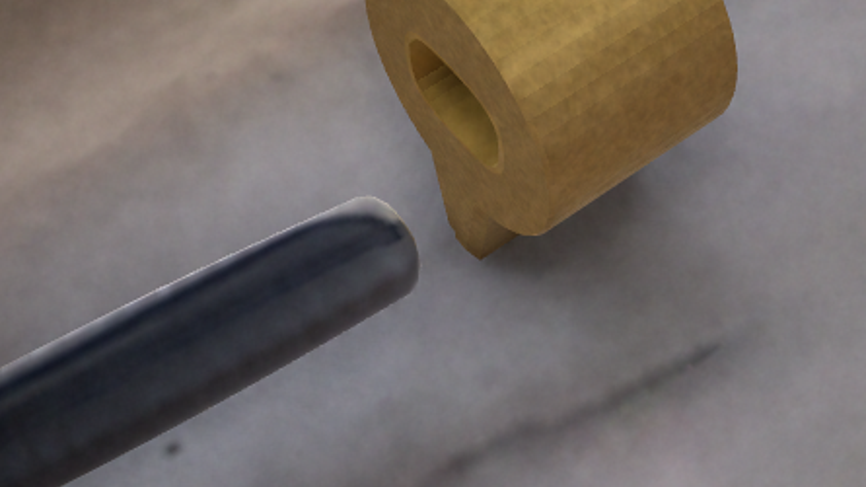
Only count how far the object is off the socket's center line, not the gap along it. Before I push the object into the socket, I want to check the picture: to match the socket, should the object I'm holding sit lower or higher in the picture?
higher
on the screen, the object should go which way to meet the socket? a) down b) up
b
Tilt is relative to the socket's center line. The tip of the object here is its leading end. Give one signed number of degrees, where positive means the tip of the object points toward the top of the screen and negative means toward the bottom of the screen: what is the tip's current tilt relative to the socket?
-5
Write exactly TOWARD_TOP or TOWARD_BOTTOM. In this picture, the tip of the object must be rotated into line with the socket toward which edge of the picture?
TOWARD_TOP
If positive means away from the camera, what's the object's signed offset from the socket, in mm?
-3.5 mm
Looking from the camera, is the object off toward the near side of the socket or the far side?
Near side
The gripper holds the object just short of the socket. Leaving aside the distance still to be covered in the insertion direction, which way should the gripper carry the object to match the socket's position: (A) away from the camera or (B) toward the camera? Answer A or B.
A
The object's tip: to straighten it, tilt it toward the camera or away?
Away, by 7°.
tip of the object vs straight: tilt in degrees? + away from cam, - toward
-7°
